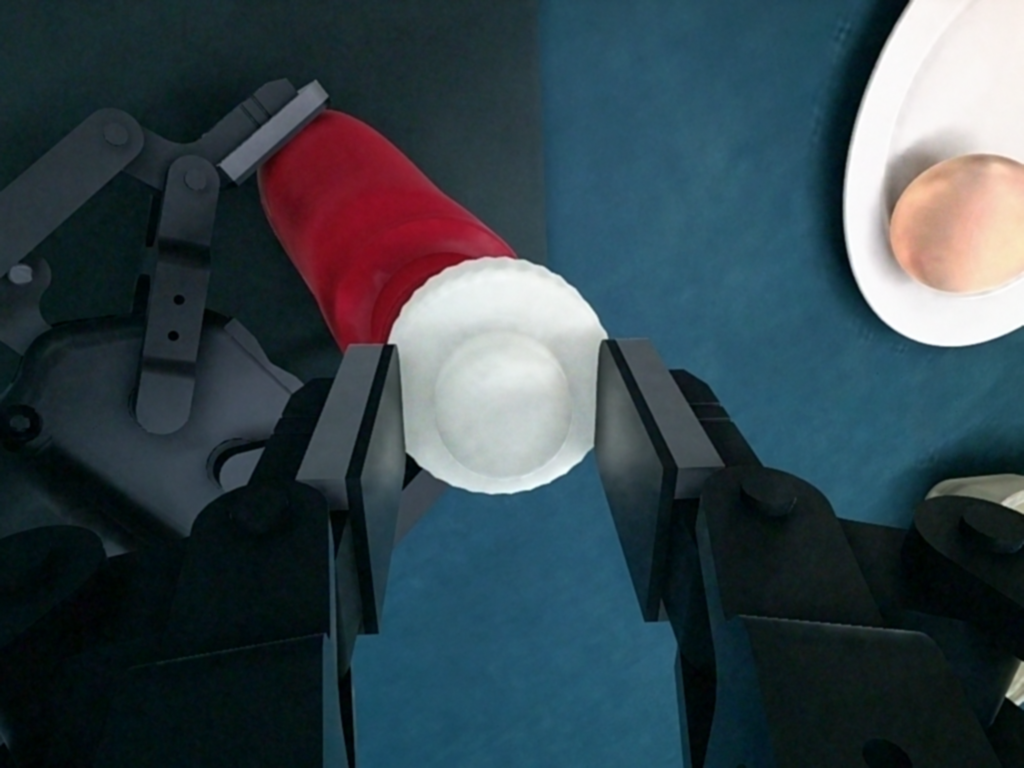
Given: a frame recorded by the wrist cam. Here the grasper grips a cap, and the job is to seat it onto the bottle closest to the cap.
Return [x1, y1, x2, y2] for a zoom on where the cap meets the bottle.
[320, 160, 720, 560]
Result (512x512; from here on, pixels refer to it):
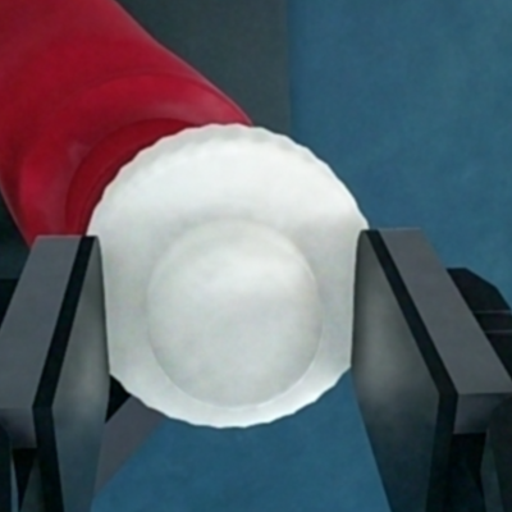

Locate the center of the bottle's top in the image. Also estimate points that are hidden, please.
(177, 234)

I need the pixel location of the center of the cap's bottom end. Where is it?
(226, 265)

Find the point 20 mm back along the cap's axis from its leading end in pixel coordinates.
(232, 306)

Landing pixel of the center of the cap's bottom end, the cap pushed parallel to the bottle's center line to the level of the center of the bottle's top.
(199, 233)

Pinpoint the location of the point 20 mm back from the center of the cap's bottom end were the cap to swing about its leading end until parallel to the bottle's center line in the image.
(277, 325)

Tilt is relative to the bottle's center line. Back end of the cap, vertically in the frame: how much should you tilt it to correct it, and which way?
8°, down

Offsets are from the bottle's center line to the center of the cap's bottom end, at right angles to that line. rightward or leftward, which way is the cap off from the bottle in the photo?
rightward

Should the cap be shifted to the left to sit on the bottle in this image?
Yes

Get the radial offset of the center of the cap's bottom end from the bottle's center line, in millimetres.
3.4
